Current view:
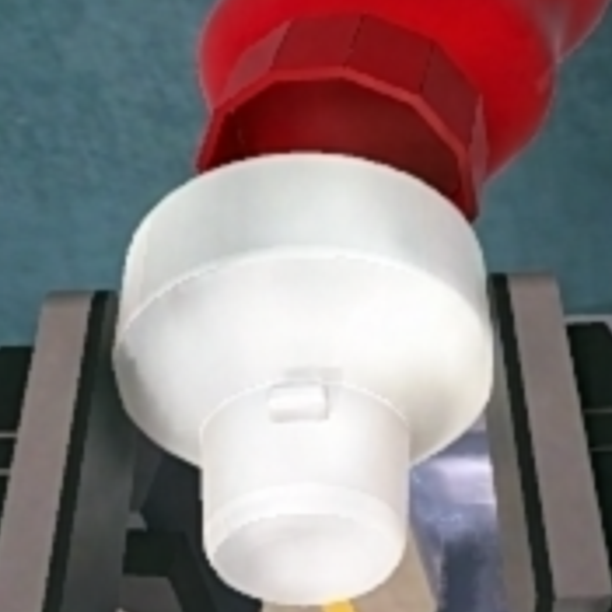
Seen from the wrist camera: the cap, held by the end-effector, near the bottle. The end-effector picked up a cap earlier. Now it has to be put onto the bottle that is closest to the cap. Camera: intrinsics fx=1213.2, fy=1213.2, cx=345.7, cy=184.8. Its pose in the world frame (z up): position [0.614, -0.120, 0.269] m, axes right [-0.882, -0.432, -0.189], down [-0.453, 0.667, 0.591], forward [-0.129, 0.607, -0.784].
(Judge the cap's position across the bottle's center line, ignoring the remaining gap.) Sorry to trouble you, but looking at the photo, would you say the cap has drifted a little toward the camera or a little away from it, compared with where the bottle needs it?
away
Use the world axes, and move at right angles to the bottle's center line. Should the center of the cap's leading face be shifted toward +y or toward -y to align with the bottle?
-y
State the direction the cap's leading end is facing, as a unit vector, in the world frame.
[0.24, -0.02, -0.97]
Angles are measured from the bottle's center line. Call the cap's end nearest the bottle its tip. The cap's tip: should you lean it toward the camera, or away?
away
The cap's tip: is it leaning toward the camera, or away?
toward
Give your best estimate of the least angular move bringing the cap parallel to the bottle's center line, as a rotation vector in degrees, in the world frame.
[1, 14, 0]
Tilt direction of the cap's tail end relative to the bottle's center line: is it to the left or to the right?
right
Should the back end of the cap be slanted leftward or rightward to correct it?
It should be slanted leftward.
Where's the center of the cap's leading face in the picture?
[305, 280]
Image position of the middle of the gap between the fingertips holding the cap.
[305, 367]
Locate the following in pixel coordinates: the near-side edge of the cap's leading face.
[351, 153]
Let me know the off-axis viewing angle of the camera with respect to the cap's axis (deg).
49°
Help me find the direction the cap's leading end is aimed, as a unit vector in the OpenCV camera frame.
[-0.02, -0.70, 0.72]
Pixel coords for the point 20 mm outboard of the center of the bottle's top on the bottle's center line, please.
[300, 296]
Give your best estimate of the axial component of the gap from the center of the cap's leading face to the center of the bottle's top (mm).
14.2 mm
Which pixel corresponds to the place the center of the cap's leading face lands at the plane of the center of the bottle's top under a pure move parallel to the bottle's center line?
[330, 207]
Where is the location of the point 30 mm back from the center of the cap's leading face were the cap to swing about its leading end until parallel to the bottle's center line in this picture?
[239, 482]
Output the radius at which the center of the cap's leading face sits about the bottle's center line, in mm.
3.0 mm
